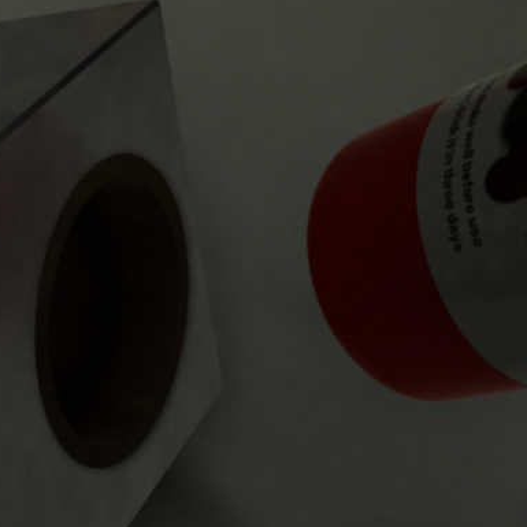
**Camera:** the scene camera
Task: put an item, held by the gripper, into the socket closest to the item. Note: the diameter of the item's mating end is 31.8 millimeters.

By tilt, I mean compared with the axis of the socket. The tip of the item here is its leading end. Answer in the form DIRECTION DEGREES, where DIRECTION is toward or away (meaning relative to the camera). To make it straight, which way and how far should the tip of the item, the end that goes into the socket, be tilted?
toward 22
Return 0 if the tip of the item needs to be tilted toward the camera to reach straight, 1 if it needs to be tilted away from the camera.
0
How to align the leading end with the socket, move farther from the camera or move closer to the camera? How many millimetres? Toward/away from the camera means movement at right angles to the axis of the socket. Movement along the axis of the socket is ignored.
closer, 12.8 mm
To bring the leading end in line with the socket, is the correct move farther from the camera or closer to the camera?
closer
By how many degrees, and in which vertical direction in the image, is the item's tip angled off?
17° down
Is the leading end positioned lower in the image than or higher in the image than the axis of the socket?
higher
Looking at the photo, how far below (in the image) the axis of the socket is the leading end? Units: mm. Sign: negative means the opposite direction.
-6.8
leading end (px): (390, 271)
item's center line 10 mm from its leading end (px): (475, 246)
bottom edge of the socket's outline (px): (107, 445)
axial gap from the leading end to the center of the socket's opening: 26.7 mm
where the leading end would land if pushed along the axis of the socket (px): (170, 263)
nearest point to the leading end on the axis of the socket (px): (348, 330)
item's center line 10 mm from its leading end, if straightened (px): (491, 274)
